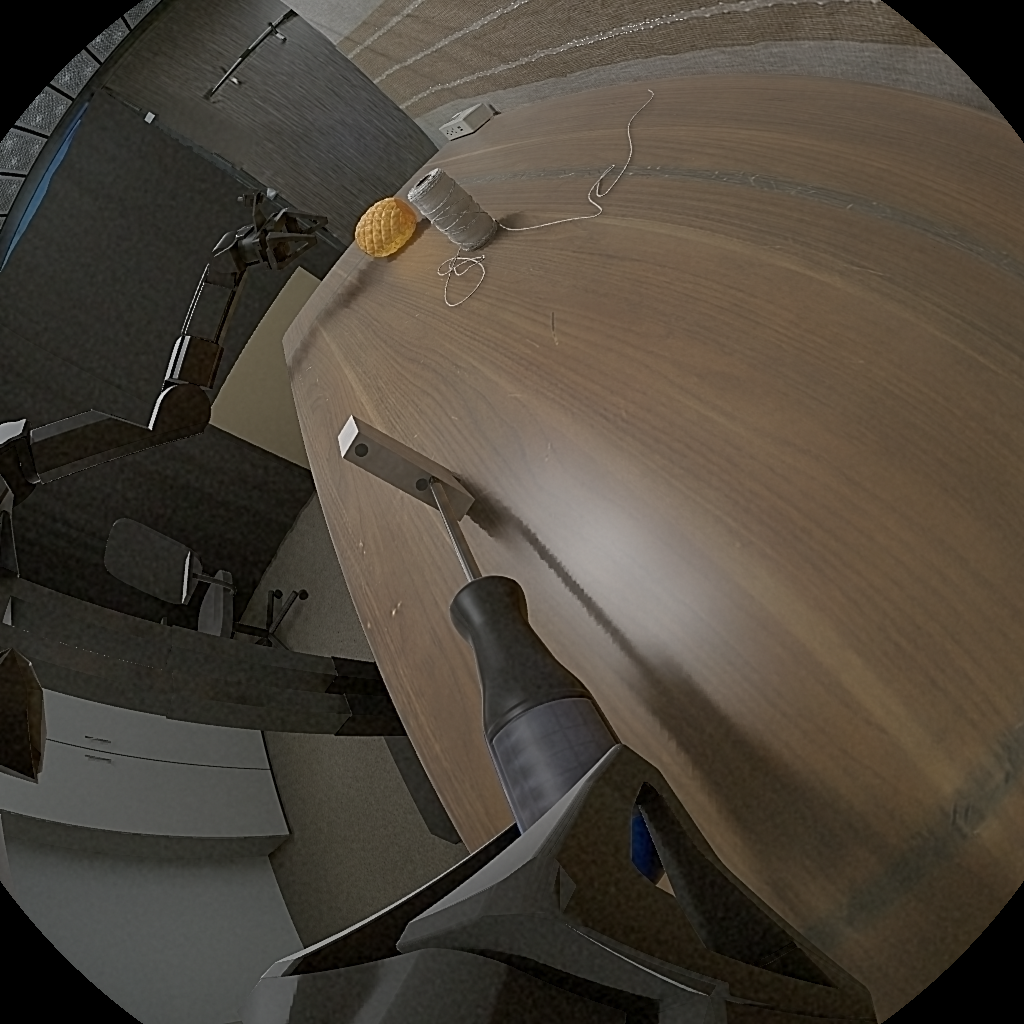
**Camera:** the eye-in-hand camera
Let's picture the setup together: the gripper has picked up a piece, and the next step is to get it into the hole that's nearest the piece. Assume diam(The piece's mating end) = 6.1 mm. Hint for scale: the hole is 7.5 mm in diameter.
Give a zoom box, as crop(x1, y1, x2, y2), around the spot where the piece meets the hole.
crop(390, 410, 490, 510)
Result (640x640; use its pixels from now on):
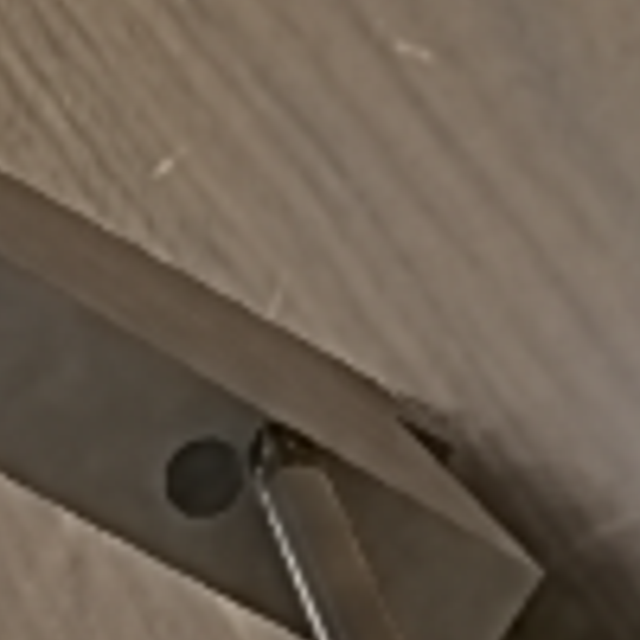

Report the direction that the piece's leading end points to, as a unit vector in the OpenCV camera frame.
[-0.33, -0.50, 0.80]

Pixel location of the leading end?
(268, 425)

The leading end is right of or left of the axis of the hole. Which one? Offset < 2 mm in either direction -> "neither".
Right

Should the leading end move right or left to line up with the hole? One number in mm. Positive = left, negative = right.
6

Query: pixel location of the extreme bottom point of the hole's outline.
(208, 517)

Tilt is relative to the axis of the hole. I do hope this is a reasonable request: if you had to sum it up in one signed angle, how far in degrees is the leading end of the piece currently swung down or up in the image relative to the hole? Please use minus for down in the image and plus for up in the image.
+7°

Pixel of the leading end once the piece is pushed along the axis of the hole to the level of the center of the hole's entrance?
(267, 424)

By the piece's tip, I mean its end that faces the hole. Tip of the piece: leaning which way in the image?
Right

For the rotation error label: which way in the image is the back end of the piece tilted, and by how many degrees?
Left, 5°

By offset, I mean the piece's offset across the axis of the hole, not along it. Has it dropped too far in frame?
No

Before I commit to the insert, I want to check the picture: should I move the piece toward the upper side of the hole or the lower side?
Move it toward the lower side in the picture.

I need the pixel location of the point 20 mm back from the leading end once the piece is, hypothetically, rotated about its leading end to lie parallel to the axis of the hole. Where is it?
(329, 500)

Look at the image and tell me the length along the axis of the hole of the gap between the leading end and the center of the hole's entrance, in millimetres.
0

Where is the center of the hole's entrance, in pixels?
(204, 477)
